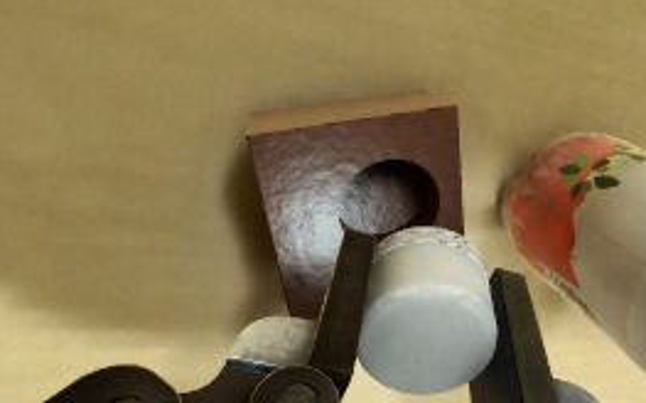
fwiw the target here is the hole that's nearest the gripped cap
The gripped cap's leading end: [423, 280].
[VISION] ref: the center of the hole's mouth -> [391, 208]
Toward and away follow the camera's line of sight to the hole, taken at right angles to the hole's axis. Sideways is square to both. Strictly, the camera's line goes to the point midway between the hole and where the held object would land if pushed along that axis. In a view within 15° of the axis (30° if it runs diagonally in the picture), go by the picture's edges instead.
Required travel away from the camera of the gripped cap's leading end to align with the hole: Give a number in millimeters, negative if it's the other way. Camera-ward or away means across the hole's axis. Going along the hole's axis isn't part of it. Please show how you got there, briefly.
Leading end at [423, 280], hole at [391, 208]
Gap along the axis ≈ 33.0 mm
Pushed straight in, it lands at [392, 224]
Its miss has a component of 15.0 px away from the camera
Scale that way ≈ 2.79 px/mm
Offset = 15.0 / 2.79 = 5.4 mm
Final answer: -5.4
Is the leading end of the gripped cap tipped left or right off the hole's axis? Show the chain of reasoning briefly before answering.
Leading end at [423, 280]
20 mm back along its center line: [426, 336]
If it were straight, that would be at [452, 330]
The difference has a component of 24.6 px left
At about 4.82 px/mm, that's 24.6 / 4.82 = 5.1 mm
Its back end leans asin(5.1 / 20) = 15° that way, so its leading end points right
Final answer: Right
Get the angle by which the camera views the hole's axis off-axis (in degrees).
27°
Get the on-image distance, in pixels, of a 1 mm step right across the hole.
3.2
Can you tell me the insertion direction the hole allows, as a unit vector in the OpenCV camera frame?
[-0.32, -0.34, 0.88]
